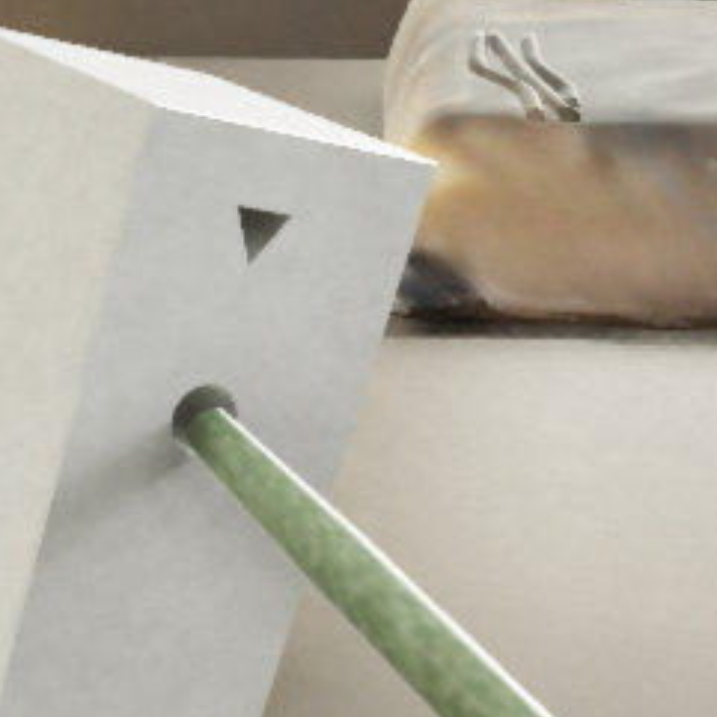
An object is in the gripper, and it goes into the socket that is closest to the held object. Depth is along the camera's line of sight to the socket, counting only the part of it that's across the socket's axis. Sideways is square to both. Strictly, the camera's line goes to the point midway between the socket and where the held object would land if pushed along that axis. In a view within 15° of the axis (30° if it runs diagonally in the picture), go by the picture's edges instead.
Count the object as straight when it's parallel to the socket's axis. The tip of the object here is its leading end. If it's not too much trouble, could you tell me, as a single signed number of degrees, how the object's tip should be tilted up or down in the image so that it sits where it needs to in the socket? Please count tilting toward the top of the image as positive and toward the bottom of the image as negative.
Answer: -7°
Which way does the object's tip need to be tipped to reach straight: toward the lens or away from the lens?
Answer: Away from the lens, by 7°.
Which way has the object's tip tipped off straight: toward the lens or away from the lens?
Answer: Toward the lens, by 7°.
